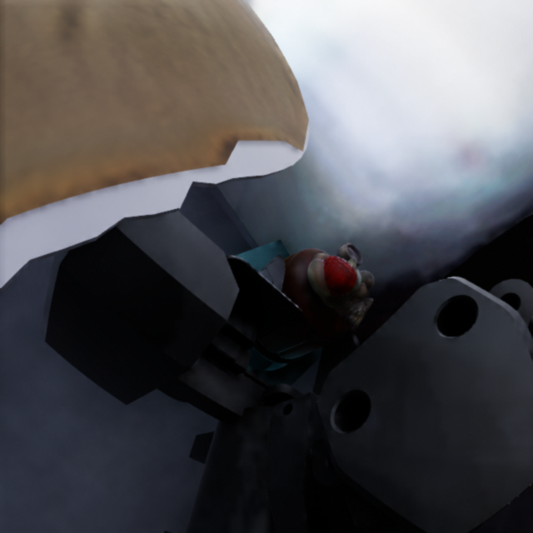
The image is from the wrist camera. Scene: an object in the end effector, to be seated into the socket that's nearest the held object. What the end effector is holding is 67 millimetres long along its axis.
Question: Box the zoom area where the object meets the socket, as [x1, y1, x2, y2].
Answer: [160, 220, 400, 460]
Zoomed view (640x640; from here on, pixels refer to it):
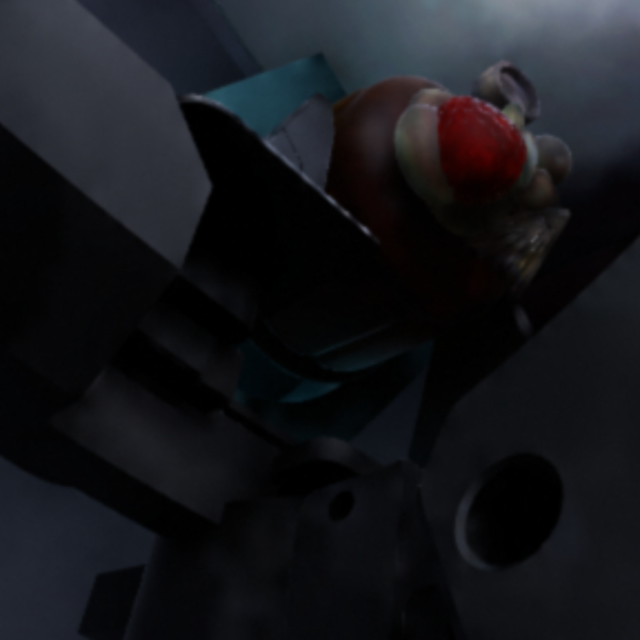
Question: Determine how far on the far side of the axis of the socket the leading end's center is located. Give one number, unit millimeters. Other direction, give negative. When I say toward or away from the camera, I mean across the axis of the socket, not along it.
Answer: 7.0
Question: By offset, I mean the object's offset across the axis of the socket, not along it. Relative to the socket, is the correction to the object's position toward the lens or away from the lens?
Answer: Toward the lens
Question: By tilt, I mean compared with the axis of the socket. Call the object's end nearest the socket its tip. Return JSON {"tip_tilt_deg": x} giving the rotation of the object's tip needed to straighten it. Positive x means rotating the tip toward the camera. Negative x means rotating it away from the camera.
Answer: {"tip_tilt_deg": -4}
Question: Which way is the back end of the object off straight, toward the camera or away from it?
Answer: Away from the camera, by 4°.
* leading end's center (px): [312, 256]
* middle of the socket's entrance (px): [280, 268]
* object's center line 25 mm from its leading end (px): [387, 221]
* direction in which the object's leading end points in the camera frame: [-0.63, 0.43, 0.65]
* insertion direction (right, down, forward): [-0.58, 0.42, 0.70]
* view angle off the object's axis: 46°
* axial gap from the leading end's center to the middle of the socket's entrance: 4.3 mm
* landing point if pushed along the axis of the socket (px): [302, 261]
